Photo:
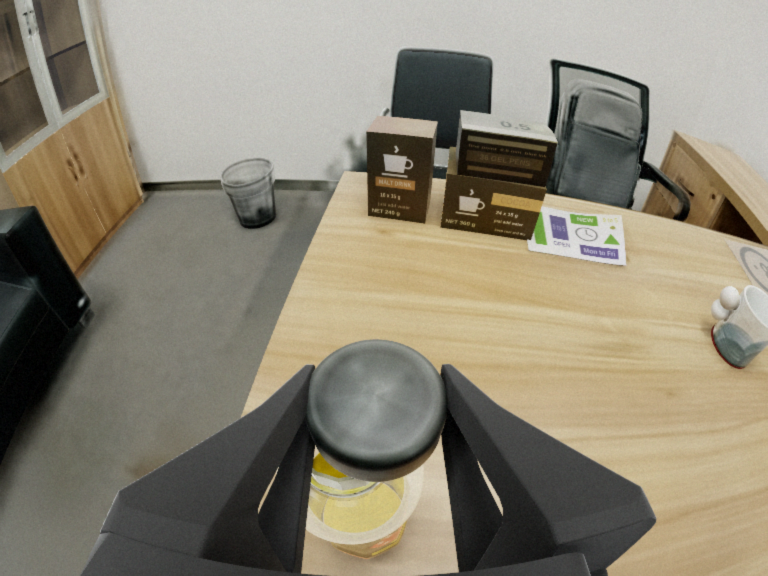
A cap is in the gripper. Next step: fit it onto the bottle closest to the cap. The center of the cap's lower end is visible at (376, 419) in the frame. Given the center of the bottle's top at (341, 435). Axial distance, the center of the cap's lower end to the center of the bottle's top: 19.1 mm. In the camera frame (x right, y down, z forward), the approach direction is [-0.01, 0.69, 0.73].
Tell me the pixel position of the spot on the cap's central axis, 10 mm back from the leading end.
(375, 406)
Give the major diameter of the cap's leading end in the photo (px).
131
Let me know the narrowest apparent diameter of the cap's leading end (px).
118
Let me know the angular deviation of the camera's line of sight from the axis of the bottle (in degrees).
22
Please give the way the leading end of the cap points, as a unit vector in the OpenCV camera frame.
[0.00, 0.68, 0.73]
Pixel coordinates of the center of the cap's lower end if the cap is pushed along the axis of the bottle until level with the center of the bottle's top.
(376, 439)
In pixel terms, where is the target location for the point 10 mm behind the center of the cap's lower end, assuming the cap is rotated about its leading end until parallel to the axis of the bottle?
(375, 405)
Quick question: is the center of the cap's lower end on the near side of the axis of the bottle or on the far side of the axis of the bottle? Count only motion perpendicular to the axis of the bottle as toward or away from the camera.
Near side
